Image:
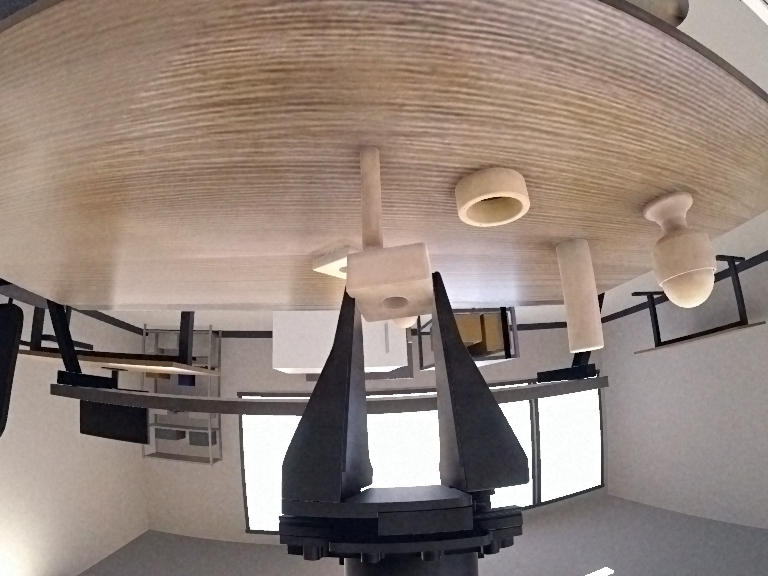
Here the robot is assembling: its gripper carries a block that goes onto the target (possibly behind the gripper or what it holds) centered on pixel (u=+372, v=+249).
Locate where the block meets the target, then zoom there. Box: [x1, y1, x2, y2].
[320, 220, 440, 340]
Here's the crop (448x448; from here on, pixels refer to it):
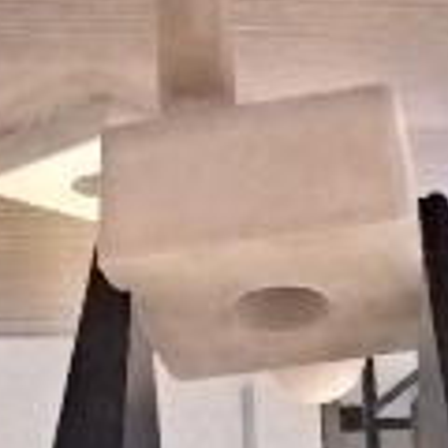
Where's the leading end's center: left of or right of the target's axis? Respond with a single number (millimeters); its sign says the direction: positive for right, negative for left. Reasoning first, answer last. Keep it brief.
Leading end at (272, 179), target at (197, 110)
Gap along the axis ≈ 9.3 mm
Pushed straight on, it lands at (267, 98)
Its miss has a component of 70.5 px right
Scale that way ≈ 9.18 px/mm
Offset = 70.5 / 9.18 = 7.7 mm
Answer: 7.7
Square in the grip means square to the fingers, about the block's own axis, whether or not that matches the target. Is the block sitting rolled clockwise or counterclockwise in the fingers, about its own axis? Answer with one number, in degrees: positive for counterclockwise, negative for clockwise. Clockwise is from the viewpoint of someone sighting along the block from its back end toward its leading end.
9
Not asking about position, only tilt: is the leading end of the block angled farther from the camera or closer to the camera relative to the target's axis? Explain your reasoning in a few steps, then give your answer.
If it were straight, the block would be seen about 71° from end-on
It's seen about 57° from end-on
Its back end leans 71 - 57 = 14° closer to the camera, so its leading end points farther from the camera
Answer: farther
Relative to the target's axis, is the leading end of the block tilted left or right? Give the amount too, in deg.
0°
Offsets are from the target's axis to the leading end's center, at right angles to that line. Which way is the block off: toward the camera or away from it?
Toward the camera, 2.5 mm.
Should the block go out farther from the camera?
Yes
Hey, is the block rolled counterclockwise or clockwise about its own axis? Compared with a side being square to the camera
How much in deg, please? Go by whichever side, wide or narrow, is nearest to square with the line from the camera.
counterclockwise, 10°
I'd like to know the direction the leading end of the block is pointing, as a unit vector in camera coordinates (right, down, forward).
[-0.04, -0.87, 0.50]
